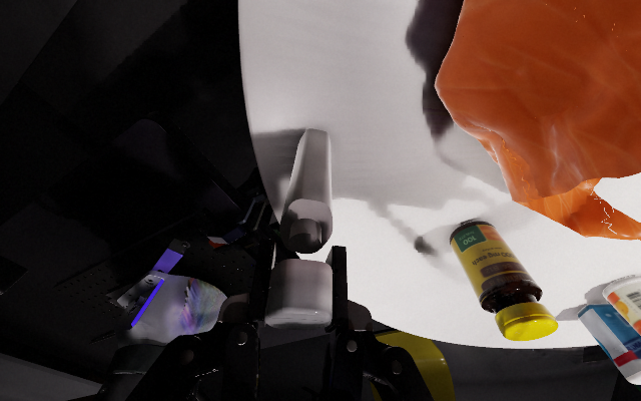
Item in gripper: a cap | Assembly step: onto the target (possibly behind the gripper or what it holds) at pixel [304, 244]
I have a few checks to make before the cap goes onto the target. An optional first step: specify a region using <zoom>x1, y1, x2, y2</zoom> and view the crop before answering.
<zoom>250, 210, 380, 340</zoom>
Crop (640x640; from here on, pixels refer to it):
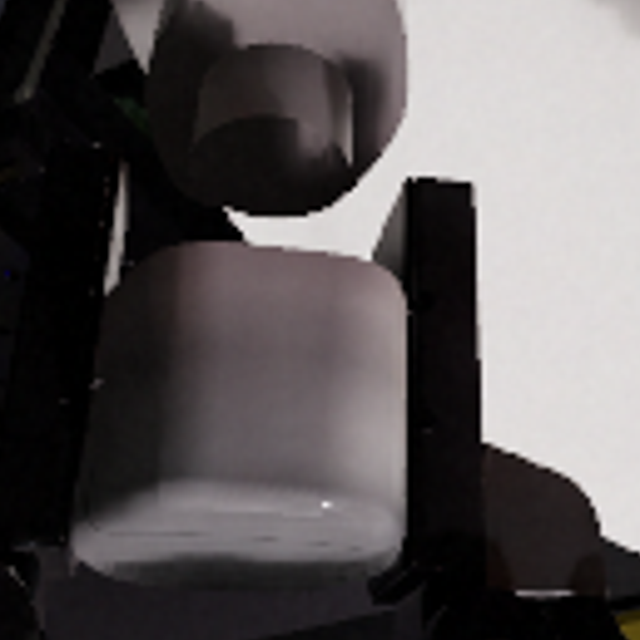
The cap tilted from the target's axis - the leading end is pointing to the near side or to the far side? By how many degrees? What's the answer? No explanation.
15.3 deg to the near side
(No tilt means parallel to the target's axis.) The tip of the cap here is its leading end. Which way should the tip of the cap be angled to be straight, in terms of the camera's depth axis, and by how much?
Away from the camera, 15.3°
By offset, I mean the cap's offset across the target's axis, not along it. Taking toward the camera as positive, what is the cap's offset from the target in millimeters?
-1.8 mm
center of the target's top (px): (269,171)
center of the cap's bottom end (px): (251,327)
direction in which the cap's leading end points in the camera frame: [0.03, -0.81, 0.58]
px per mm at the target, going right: 8.9
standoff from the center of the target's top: 19.0 mm
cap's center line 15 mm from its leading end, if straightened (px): (238,469)
